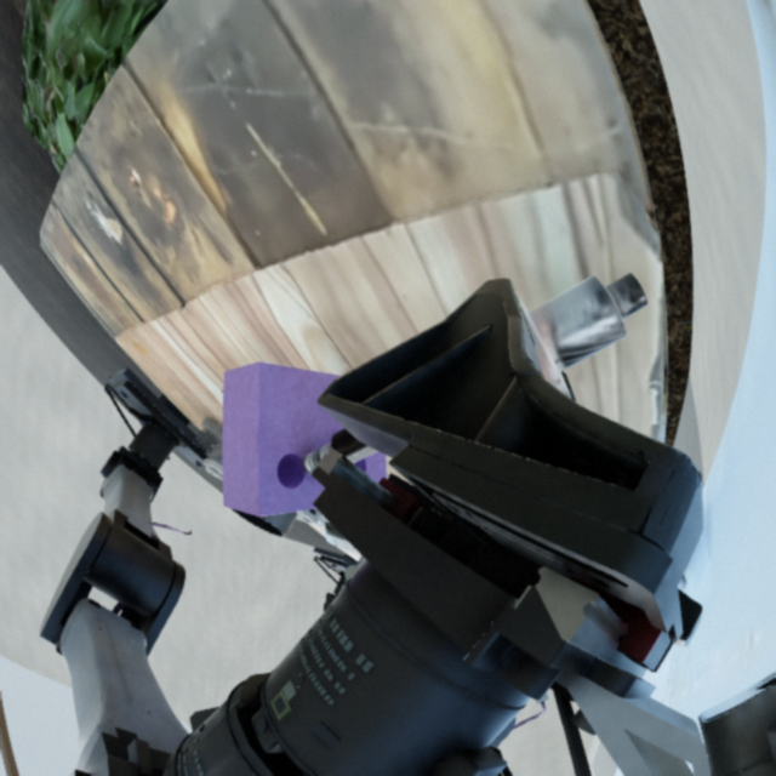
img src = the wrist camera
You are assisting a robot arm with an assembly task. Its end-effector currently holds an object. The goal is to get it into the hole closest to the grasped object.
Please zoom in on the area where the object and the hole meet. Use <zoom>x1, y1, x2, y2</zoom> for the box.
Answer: <zoom>250, 400, 380, 530</zoom>
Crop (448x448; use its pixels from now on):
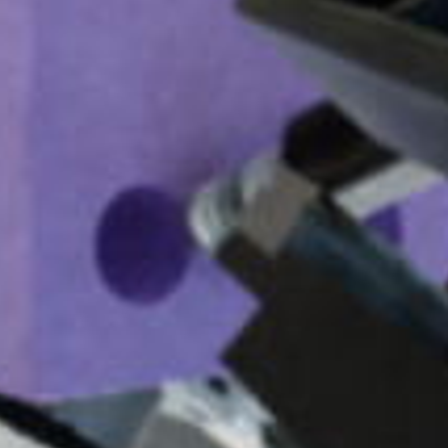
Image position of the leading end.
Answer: x=209, y=225
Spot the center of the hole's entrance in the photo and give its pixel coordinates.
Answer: x=144, y=245
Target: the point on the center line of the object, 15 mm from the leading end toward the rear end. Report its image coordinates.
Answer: x=280, y=189
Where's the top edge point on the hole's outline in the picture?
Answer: x=148, y=184
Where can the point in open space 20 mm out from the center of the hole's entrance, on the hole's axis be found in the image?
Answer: x=235, y=253
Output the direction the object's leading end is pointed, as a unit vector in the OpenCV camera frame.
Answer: [-0.78, 0.45, 0.43]
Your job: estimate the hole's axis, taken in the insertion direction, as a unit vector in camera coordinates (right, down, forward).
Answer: [-0.78, 0.10, 0.61]
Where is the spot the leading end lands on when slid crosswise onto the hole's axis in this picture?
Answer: x=156, y=246
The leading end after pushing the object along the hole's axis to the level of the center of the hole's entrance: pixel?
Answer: x=197, y=224
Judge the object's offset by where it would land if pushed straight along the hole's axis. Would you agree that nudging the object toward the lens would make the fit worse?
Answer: No
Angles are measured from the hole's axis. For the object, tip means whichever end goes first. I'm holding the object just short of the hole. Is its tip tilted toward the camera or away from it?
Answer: Toward the camera.
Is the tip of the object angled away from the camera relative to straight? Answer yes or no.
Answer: no
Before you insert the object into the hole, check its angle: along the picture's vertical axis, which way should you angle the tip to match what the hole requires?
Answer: Up
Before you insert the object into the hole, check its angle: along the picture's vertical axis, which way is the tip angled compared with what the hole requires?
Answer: Down
